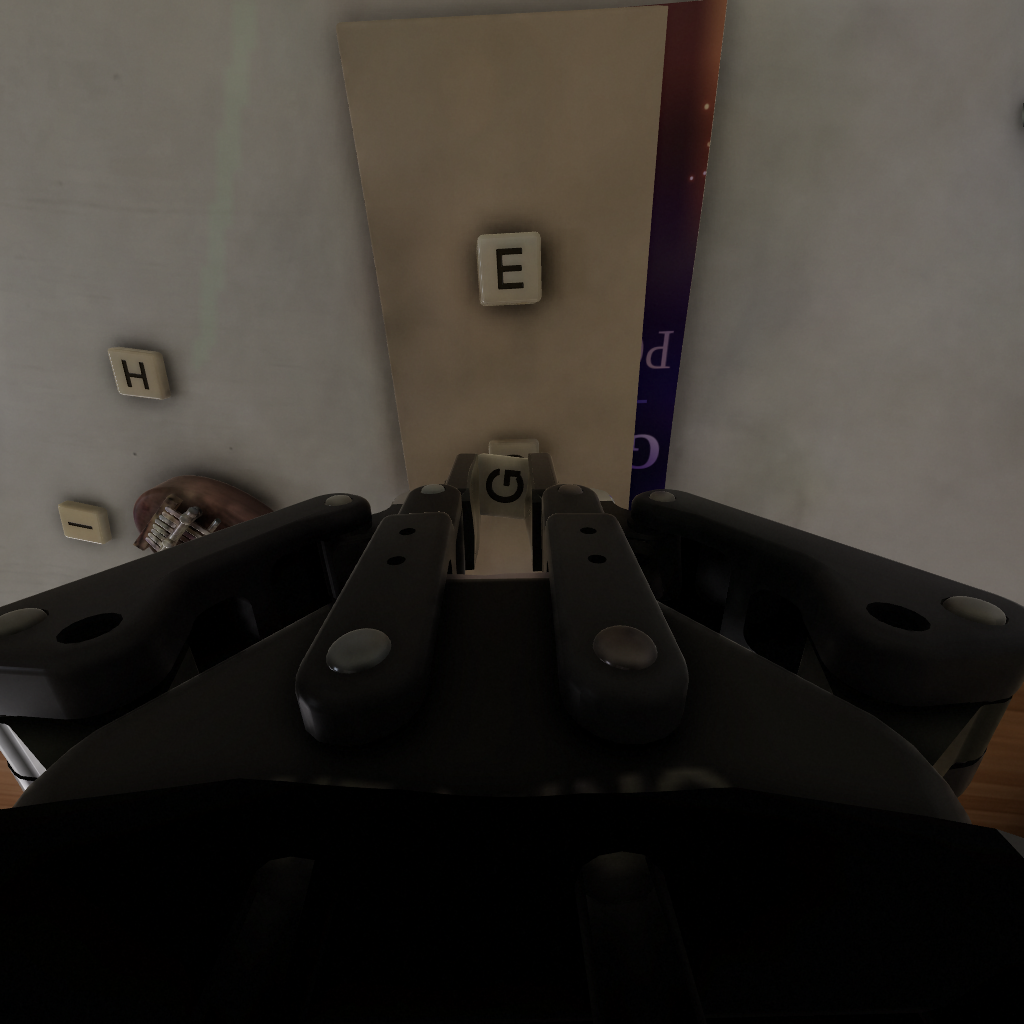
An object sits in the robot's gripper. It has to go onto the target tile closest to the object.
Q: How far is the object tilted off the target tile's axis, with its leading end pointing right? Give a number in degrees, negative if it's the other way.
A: 0
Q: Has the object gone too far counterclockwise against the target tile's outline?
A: No
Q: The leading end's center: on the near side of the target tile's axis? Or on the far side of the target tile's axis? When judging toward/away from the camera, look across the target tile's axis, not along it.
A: near side
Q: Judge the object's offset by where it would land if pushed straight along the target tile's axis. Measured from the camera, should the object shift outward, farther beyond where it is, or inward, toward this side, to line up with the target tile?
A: Outward
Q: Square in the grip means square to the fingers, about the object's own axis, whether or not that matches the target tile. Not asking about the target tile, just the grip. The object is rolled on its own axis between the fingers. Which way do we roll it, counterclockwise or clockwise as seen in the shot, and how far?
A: Counterclockwise, 8°
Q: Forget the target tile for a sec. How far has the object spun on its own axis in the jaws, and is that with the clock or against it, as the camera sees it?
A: 8 degrees with the clock
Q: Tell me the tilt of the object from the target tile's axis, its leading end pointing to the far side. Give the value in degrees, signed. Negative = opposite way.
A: 19
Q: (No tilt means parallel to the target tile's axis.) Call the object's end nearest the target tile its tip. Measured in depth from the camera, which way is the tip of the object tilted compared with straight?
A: Away from the camera
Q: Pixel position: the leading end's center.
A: x=505, y=486
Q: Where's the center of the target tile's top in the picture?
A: x=514, y=466
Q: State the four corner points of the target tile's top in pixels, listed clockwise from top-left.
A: x=487, y=442, x=539, y=441, x=539, y=488, x=490, y=489
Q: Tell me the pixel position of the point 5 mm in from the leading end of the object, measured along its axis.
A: x=504, y=487
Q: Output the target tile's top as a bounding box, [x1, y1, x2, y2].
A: [487, 441, 539, 489]
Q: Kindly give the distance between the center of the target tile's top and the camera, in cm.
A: 17.6 cm
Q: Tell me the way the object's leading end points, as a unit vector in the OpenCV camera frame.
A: [0.00, -0.14, 0.99]
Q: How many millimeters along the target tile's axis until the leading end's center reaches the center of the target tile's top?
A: 29.8 mm
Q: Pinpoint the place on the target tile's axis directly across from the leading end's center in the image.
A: x=513, y=499
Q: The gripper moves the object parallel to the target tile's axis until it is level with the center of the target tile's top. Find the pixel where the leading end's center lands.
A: x=507, y=454
